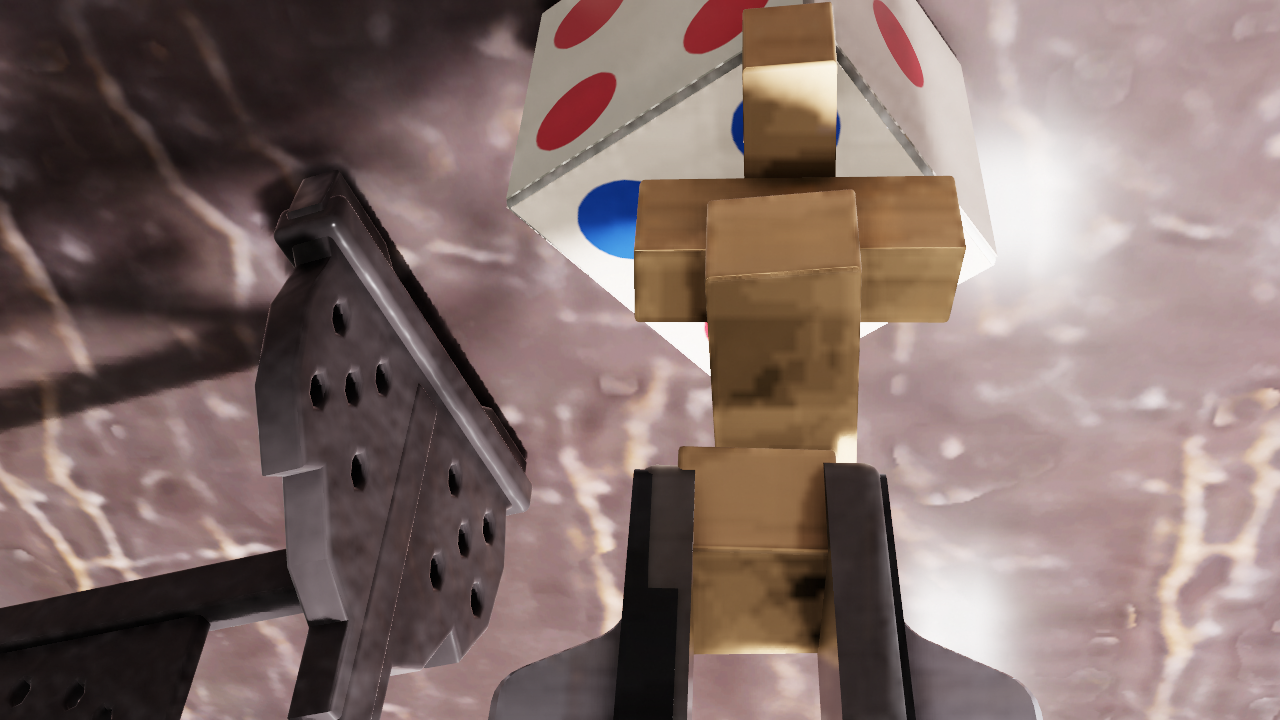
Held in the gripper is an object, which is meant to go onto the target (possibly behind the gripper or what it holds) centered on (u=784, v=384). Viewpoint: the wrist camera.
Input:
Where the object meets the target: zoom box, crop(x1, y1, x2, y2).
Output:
crop(430, 90, 1060, 720)
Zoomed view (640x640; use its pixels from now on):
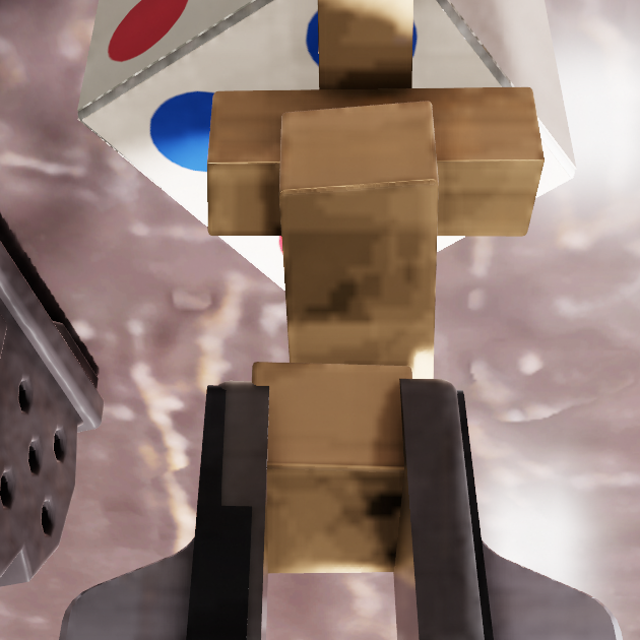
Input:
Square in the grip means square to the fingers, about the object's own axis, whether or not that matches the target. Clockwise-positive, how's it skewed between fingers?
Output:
-3°
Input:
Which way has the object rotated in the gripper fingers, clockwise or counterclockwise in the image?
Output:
Counterclockwise
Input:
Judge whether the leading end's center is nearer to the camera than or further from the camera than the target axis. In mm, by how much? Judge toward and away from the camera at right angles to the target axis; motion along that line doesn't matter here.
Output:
5 mm further
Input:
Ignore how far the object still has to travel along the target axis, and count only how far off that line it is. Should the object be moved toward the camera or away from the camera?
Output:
toward the camera
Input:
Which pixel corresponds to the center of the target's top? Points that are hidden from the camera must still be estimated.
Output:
[359, 299]
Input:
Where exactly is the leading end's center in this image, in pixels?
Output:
[334, 416]
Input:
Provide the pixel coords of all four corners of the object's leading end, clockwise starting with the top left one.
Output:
[252, 360], [411, 356], [409, 468], [263, 471]
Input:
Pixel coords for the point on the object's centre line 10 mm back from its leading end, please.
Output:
[335, 486]
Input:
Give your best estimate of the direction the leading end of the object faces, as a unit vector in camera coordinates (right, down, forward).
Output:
[0.04, -0.71, 0.71]
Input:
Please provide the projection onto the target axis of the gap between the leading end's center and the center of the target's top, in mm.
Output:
14
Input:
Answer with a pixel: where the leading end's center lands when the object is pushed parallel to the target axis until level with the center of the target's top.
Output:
[333, 330]
